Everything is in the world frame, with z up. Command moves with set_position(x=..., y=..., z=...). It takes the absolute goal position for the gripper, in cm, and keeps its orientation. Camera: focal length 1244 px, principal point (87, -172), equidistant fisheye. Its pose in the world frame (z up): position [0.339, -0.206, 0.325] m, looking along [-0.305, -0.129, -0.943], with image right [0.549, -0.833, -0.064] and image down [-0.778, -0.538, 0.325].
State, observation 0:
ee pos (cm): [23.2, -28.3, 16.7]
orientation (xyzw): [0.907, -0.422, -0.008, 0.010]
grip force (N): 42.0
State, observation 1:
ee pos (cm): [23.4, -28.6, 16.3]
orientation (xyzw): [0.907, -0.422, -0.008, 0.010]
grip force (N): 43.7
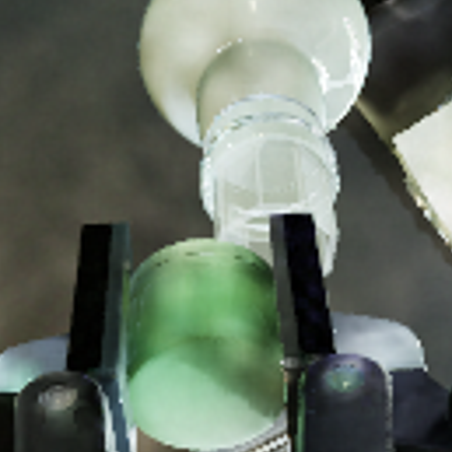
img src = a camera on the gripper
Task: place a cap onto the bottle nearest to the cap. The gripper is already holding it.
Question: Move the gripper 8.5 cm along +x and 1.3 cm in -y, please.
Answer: set_position(x=31.9, y=-29.9, z=16.3)
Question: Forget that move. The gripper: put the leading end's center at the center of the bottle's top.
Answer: set_position(x=24.4, y=-29.3, z=15.6)
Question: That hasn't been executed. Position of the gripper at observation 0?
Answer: [23.2, -28.3, 16.7]
